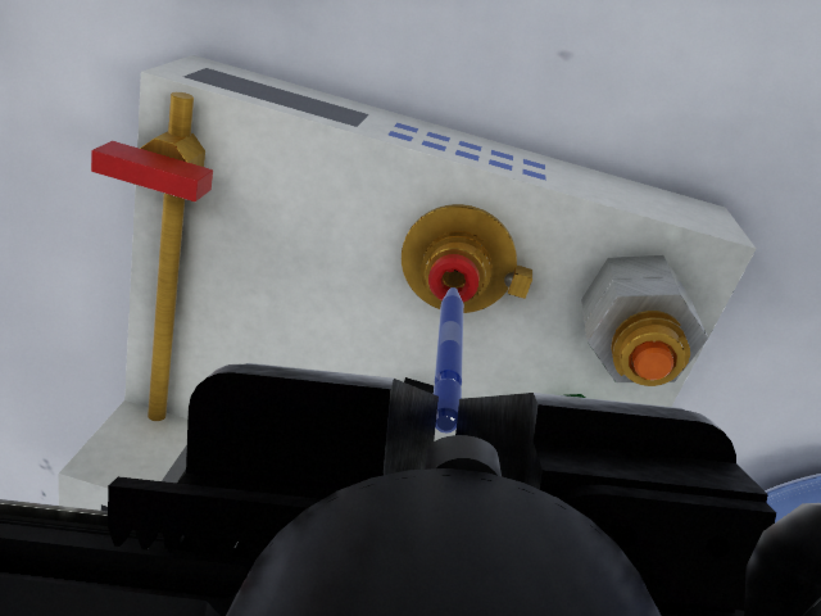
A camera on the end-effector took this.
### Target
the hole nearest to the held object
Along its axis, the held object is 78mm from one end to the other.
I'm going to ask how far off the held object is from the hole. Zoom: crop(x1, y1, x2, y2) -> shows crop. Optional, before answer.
crop(400, 200, 530, 330)
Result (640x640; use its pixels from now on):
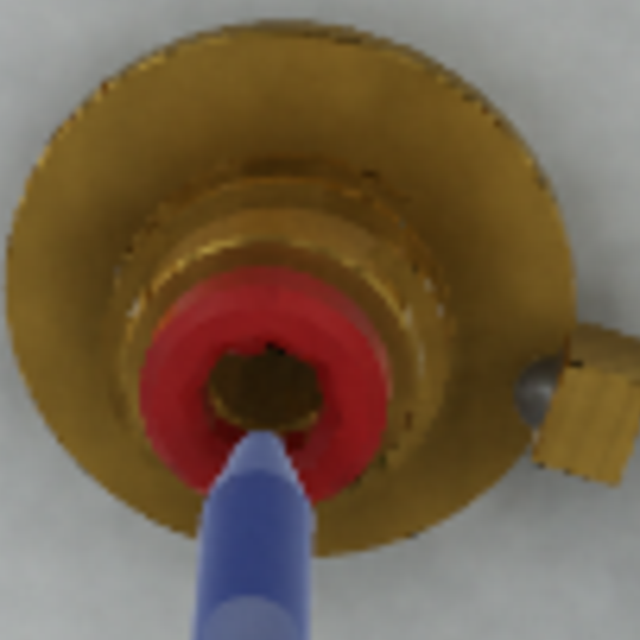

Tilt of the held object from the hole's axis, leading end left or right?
Left

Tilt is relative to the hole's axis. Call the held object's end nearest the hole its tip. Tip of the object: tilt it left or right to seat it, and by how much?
Right by 4°

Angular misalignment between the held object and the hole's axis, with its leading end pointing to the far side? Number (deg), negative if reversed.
1

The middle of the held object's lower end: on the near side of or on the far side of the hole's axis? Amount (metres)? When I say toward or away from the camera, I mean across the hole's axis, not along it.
Far side, 0.0023 m

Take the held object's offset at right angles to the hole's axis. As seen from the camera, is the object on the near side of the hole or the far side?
far
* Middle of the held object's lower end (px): (260, 452)
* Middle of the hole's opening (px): (260, 408)
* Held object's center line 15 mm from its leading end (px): (255, 548)
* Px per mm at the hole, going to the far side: 12.5
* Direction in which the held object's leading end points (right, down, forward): [0.08, -0.46, 0.89]
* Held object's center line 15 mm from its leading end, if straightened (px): (238, 548)
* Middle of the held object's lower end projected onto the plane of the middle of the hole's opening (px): (263, 438)
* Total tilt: 4 degrees
